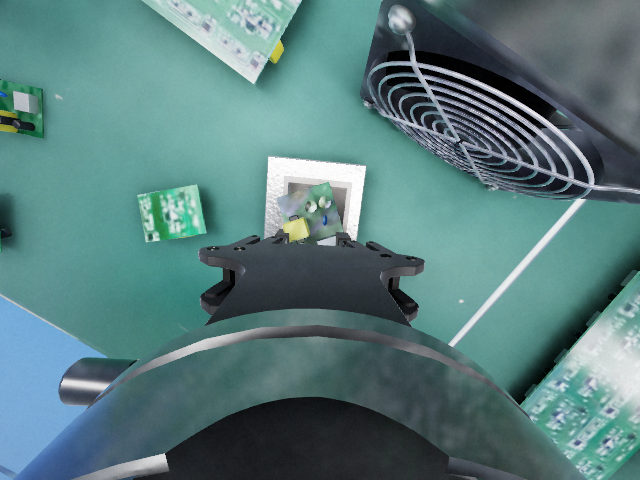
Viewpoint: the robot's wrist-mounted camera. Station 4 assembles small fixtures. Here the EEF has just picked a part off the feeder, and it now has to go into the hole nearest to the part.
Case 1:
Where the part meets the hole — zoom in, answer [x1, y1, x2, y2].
[240, 160, 390, 310]
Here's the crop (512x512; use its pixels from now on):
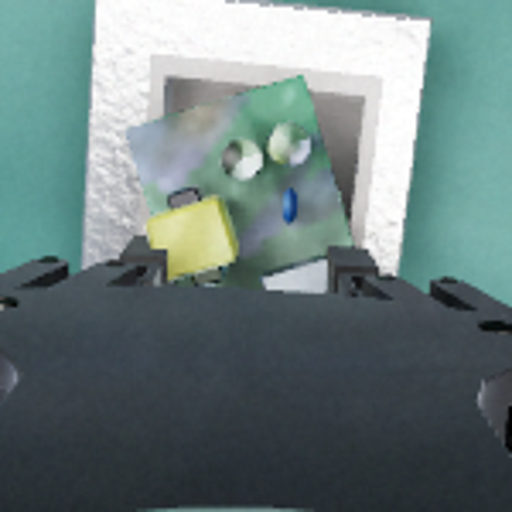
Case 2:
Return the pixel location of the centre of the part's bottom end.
(250,221)
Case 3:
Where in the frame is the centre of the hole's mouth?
(252,215)
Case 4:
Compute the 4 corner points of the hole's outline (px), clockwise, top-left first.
(165,75), (366,95), (336,347), (147,325)
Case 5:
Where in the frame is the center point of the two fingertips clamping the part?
(249,289)
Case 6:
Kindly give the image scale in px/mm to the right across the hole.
4.9
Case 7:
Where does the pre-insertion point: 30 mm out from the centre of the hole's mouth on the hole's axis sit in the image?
(236,244)
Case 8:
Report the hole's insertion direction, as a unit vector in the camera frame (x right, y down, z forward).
[0.07, -0.23, 0.97]
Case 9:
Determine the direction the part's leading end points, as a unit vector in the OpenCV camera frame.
[-0.02, -0.12, 0.99]
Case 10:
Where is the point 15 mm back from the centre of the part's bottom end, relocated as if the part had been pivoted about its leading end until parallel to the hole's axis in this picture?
(242,235)
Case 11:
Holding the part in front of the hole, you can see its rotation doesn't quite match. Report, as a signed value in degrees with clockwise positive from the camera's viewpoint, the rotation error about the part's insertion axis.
-23 degrees
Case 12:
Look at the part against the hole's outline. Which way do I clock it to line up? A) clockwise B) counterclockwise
A
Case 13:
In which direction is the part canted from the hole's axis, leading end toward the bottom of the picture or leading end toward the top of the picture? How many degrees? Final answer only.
Down, 6 degrees
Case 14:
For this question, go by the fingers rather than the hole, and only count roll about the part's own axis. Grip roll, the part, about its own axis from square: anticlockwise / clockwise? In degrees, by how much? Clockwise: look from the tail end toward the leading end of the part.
Anticlockwise, 20 degrees
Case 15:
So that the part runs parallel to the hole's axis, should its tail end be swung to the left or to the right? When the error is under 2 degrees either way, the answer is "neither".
Left
